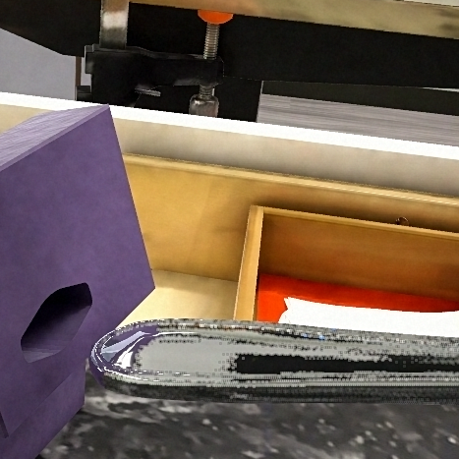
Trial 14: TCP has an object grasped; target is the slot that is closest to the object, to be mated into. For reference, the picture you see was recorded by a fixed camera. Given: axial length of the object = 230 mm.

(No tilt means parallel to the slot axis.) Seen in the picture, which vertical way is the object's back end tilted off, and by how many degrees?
Up, 3°
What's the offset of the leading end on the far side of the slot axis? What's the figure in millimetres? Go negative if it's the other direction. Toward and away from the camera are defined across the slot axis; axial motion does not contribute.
+1.8
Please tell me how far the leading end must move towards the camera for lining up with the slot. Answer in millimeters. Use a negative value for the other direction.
+1.8
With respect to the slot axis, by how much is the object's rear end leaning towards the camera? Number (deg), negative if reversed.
-8
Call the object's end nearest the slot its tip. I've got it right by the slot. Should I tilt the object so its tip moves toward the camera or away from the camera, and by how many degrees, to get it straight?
Tip away from the camera, 8°
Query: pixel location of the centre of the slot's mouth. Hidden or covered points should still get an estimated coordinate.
[58, 320]
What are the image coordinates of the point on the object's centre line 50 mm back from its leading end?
[392, 361]
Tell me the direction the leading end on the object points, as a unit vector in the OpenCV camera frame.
[-0.89, 0.04, 0.45]
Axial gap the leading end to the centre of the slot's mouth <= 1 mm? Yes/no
No
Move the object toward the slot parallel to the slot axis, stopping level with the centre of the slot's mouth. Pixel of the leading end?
[62, 350]
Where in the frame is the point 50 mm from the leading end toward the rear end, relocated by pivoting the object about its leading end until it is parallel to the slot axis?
[382, 377]
